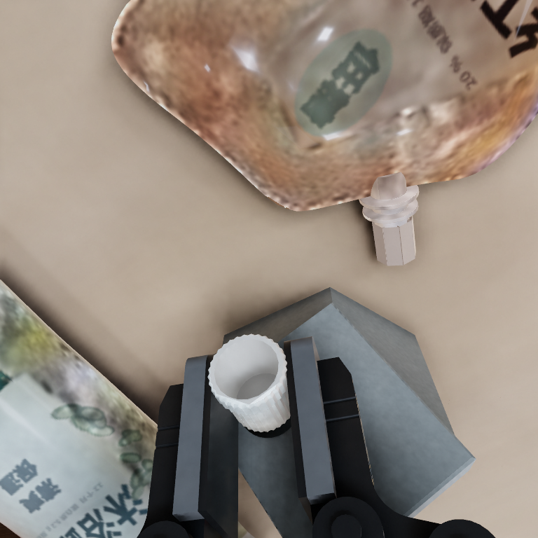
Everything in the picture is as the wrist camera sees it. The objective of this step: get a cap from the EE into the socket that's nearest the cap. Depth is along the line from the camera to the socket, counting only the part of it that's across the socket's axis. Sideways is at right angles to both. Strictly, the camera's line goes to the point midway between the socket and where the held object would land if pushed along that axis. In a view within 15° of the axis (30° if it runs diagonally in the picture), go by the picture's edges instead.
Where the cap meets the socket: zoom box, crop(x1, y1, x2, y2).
crop(200, 340, 370, 510)
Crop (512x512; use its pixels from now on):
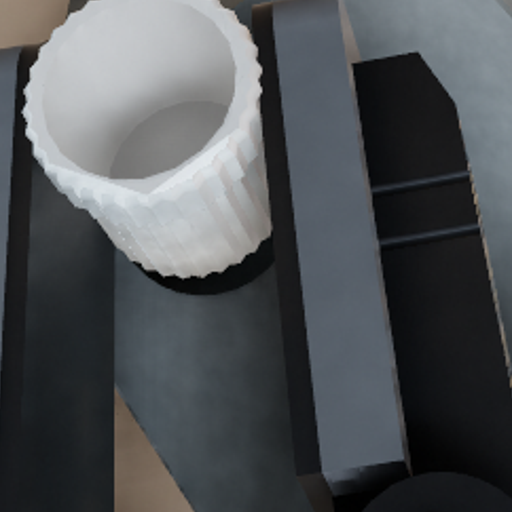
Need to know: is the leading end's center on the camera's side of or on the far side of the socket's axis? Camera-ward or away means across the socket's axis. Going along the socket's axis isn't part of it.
Camera's side
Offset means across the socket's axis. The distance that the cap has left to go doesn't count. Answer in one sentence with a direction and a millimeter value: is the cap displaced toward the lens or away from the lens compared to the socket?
It is displaced 4.6 mm toward the lens.
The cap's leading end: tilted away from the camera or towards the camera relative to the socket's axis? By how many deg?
7° towards
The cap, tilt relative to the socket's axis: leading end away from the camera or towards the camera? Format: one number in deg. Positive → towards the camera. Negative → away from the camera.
7
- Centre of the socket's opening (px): (205, 198)
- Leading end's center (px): (196, 186)
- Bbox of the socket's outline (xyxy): [113, 107, 299, 295]
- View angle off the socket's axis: 20°
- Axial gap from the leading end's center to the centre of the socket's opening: 15.6 mm
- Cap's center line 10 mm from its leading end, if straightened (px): (171, 146)
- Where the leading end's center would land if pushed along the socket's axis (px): (229, 241)
